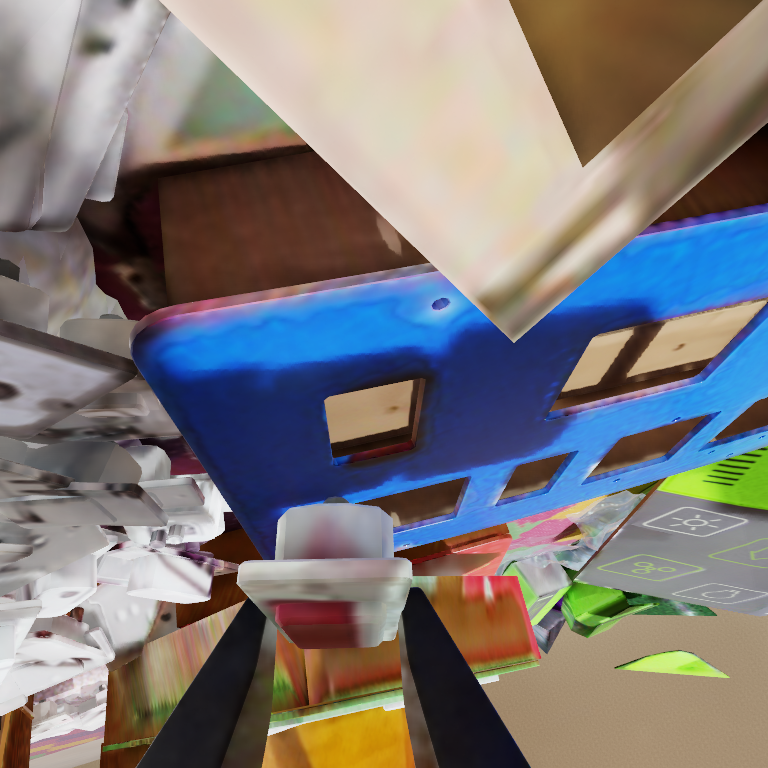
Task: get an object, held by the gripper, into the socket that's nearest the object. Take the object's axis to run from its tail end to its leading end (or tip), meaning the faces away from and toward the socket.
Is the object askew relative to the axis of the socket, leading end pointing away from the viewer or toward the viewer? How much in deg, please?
2° away
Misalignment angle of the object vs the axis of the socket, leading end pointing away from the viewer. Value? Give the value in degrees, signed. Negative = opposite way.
2
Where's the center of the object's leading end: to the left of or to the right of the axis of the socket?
left
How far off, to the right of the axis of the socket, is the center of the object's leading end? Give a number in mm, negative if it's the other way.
-11.5
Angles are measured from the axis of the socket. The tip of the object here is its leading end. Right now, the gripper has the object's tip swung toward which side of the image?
Right
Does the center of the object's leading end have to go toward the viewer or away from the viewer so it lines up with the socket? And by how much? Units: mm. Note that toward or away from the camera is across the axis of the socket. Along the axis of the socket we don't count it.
3.4 mm away
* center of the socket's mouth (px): x=374, y=426
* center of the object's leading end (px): x=337, y=513
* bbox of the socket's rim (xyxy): [323, 376, 426, 466]
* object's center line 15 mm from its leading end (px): x=336, y=595
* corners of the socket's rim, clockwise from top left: x=323, y=398, x=426, y=376, x=414, y=447, x=333, y=466
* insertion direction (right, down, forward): [-0.25, -0.83, 0.50]
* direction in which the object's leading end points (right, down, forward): [-0.03, -0.84, 0.54]
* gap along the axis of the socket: 17.6 mm
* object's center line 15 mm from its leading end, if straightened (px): x=355, y=593
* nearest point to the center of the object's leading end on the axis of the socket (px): x=396, y=503
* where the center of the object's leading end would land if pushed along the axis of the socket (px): x=320, y=432
